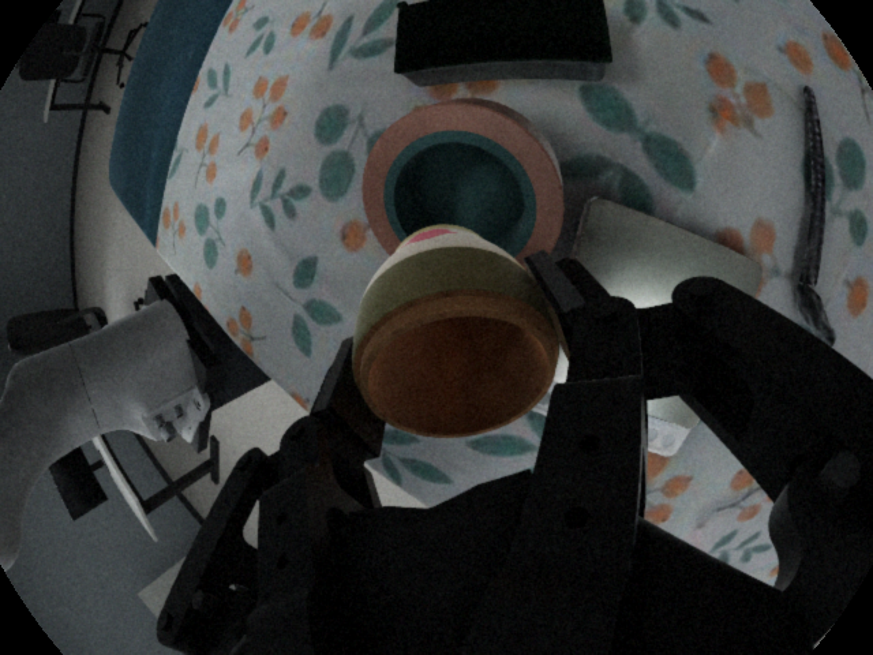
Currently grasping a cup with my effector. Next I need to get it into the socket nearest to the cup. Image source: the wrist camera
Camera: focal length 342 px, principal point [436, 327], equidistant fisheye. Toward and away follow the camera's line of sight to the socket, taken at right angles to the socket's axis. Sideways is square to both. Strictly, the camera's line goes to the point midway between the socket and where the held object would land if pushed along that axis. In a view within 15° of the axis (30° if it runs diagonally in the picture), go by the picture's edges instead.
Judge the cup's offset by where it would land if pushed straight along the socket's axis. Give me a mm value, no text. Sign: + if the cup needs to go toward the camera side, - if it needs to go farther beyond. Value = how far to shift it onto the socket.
12
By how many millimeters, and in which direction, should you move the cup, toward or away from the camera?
12 mm toward the camera
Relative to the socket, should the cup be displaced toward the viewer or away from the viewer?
Toward the viewer
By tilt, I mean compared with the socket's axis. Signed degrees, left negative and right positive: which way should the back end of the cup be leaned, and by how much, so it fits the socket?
-18°
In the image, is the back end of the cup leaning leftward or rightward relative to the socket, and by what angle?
Rightward, 18°
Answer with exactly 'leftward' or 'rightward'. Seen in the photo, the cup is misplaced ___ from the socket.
rightward
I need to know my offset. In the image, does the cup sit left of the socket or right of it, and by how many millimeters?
Right of it, 8 mm
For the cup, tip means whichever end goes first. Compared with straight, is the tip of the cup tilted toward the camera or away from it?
The tip is tilted 11° away from the camera.
